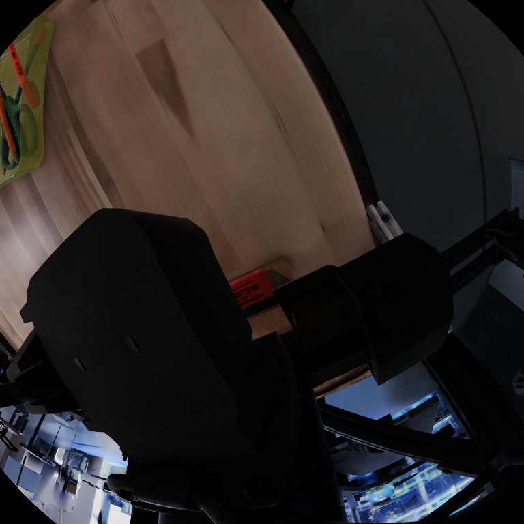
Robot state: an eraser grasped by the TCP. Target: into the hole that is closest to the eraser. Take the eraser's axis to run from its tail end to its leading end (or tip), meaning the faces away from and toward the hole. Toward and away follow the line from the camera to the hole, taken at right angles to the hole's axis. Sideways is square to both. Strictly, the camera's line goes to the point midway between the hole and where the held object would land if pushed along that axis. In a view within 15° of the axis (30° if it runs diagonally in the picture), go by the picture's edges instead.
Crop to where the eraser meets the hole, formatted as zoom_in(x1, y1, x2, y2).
zoom_in(210, 250, 310, 350)
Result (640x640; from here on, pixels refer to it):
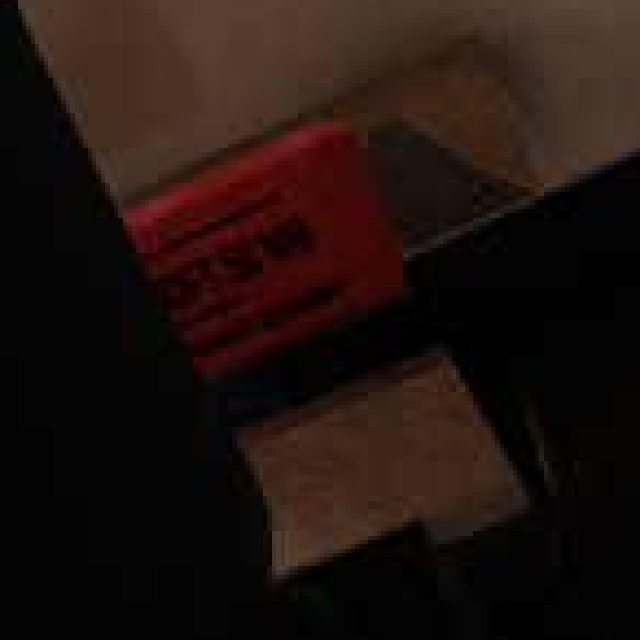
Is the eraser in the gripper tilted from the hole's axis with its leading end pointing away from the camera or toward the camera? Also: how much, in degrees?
toward, 4.9 degrees
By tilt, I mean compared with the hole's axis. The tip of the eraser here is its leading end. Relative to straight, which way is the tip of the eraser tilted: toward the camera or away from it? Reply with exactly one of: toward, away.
toward
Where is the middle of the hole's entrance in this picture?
(284, 380)
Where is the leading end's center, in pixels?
(258, 335)
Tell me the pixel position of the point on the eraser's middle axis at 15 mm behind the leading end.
(195, 235)
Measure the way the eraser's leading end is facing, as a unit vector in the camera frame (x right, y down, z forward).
[0.45, 0.83, 0.33]
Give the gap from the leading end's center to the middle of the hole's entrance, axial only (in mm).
7.4 mm
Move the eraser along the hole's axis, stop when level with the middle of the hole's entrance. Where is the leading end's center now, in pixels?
(286, 379)
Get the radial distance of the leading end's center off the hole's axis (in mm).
0.3 mm
